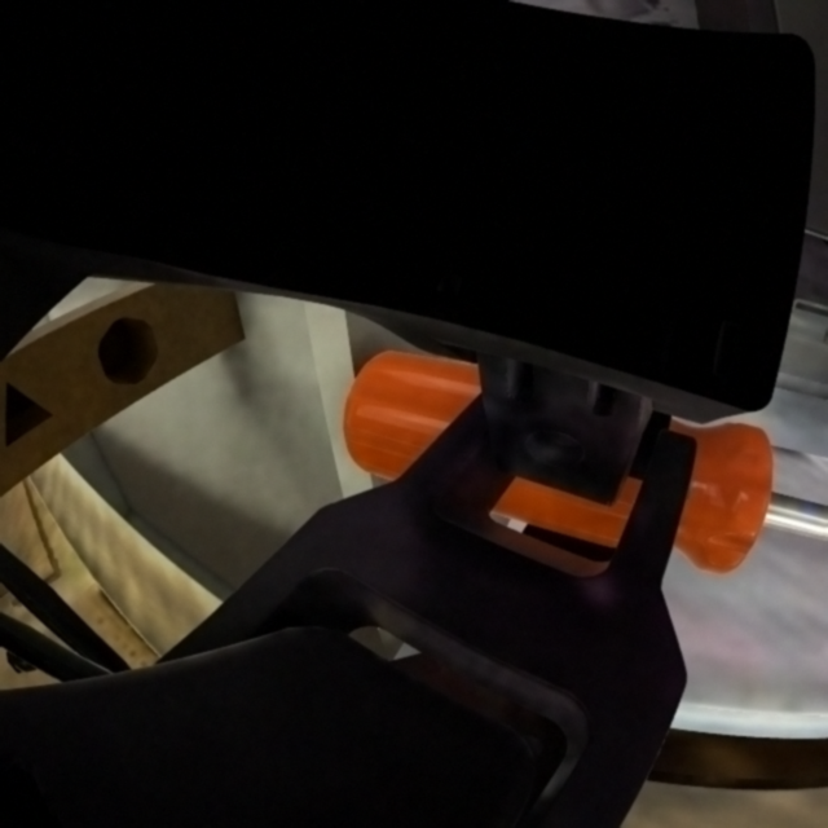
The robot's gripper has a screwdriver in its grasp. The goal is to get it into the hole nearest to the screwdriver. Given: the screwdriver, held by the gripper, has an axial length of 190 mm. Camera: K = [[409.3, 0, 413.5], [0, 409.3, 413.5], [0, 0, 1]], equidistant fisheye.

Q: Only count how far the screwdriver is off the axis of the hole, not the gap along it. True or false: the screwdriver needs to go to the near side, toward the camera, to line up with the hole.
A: False
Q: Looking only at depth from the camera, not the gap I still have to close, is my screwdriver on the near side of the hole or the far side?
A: It's on the near side.
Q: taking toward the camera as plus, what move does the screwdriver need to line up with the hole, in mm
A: -1.6 mm
